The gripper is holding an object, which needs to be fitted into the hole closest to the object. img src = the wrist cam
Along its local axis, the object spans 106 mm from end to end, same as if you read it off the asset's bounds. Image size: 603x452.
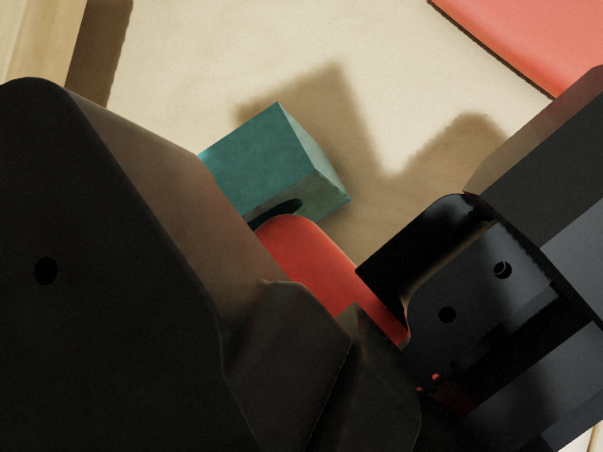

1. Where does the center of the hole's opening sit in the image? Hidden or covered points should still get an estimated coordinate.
(263, 222)
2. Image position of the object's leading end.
(264, 227)
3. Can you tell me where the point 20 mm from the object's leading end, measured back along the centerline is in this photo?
(292, 265)
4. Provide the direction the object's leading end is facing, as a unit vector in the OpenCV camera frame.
[-0.58, -0.73, 0.35]
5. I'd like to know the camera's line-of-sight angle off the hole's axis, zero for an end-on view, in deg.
73
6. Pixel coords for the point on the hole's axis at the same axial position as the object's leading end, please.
(266, 228)
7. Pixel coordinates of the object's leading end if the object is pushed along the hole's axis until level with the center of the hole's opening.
(261, 222)
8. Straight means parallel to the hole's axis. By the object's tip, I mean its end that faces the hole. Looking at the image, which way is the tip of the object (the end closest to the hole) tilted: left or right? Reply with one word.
left
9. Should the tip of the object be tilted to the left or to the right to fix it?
The tip should be tilted to the right.
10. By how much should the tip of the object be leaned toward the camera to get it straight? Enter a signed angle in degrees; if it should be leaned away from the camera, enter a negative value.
7°
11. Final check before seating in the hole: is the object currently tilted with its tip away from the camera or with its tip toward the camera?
It is tilted with its tip 7° away from the camera.
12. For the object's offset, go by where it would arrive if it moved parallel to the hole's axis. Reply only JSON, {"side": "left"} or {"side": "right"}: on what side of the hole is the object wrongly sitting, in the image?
{"side": "left"}
